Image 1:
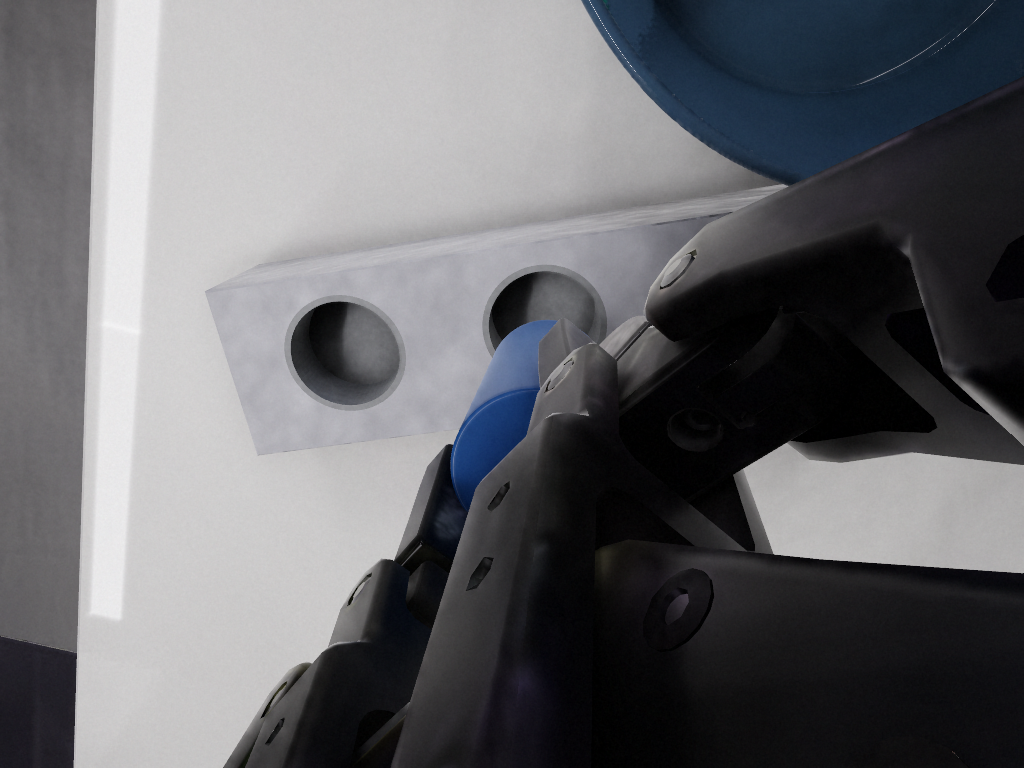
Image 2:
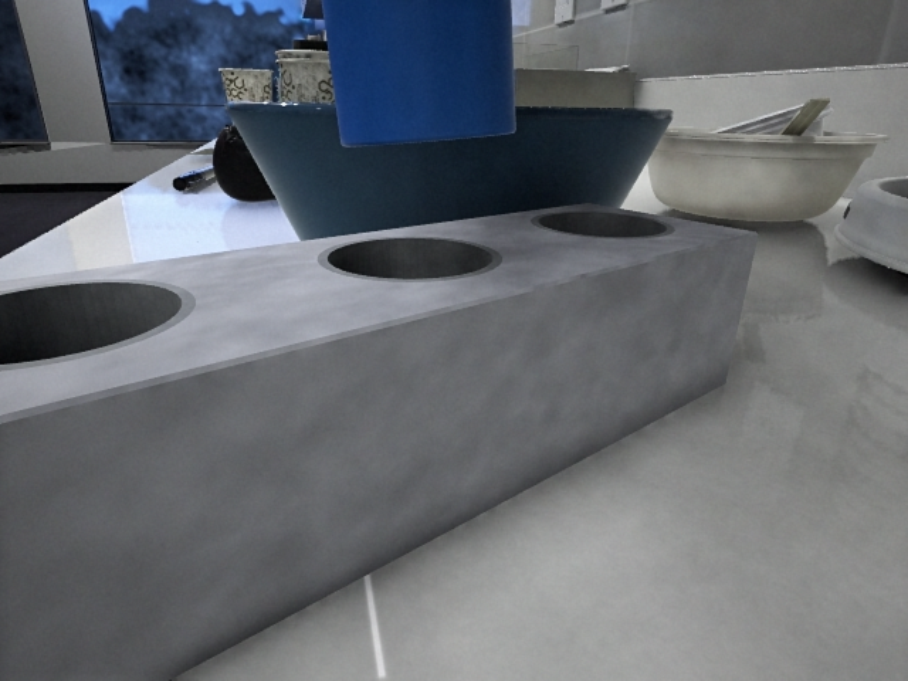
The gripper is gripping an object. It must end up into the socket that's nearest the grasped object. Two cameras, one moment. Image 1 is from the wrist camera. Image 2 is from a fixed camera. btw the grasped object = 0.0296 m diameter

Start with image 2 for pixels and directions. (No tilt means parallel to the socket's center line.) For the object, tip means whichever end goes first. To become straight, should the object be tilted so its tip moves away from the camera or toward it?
It should be tilted so its tip moves away from the camera.
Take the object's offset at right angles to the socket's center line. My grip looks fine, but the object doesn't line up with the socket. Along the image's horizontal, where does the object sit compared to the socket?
To the right of it.
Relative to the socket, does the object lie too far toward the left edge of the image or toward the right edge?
It lies too far toward the right edge.
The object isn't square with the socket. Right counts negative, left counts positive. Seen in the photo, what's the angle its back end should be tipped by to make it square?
-5°
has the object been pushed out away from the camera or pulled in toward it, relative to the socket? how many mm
pulled in toward the camera, 6.0 mm
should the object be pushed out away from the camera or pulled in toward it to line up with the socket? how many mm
pushed out away from the camera, 6.0 mm
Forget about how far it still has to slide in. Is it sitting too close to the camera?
Yes
